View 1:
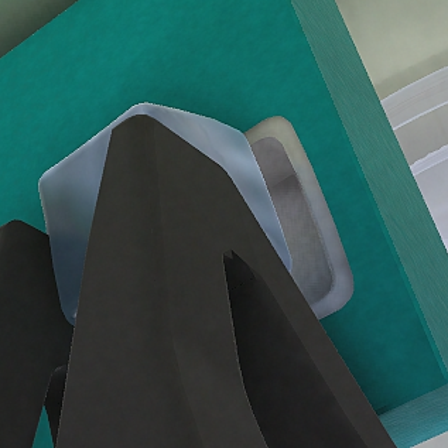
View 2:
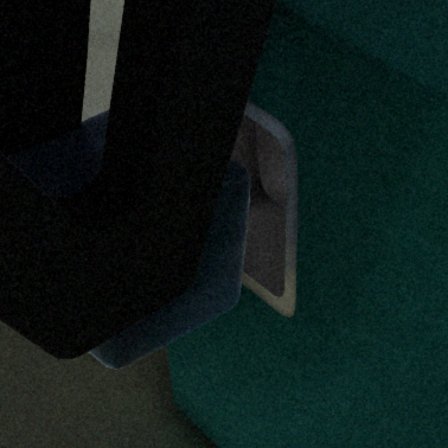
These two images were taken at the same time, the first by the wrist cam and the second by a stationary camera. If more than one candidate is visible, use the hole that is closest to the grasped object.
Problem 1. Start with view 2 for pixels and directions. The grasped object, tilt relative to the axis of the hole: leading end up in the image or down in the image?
up
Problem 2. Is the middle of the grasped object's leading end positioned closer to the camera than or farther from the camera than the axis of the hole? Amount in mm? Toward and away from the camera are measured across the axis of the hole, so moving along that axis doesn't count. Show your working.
View 2: leading end at (197, 199), hole at (227, 185)
View 1: leading end at (215, 237), hole at (230, 249)
Let g be the gap along the axis, d the offset away from view 2's camera, and s the offset downward in view 2
s ≈ 0.2 mm
In view 2 it looks 3.4 mm out along the axis: 0.89 g + 0.45 d = 3.4
In view 1 it looks -0.6 mm across the axis (down is positive): -0.99 d - 0.12 s = -0.6
Solving: g = 3.5 mm, d = 0.6 mm
So: 0.6 mm farther
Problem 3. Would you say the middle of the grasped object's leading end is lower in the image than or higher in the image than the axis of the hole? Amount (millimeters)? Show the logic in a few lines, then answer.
Leading end at (197, 199), hole at (227, 185)
Gap along the axis ≈ 3.5 mm
Pushed straight in, it lands at (225, 187)
Its miss has a component of 1.7 px down in the image
Scale that way ≈ 9.54 px/mm
Offset = 1.7 / 9.54 = 0.2 mm
So: 0.2 mm lower
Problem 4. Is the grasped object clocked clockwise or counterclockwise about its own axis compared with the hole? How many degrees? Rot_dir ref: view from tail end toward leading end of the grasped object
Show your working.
Across its leading end, its midline runs from (195, 126) to (198, 266)
Matched to the hole, that would run from (192, 124) to (201, 268)
So it's rolled about 3° clockwise
So: 3 degrees clockwise
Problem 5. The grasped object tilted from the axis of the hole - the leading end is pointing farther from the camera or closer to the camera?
farther
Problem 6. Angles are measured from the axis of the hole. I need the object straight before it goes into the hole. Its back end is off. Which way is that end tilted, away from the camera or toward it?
Toward the camera.
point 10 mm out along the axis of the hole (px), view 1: (181, 229)
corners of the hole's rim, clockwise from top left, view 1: (135, 215), (278, 127), (341, 288), (182, 372)
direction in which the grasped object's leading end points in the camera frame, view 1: [0.65, 0.17, 0.74]
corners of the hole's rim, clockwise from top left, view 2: (164, 60), (284, 141), (289, 310), (179, 221)
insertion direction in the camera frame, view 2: [0.76, -0.37, 0.54]
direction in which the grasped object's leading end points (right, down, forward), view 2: [0.66, -0.41, 0.62]
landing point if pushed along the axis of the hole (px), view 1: (232, 244)
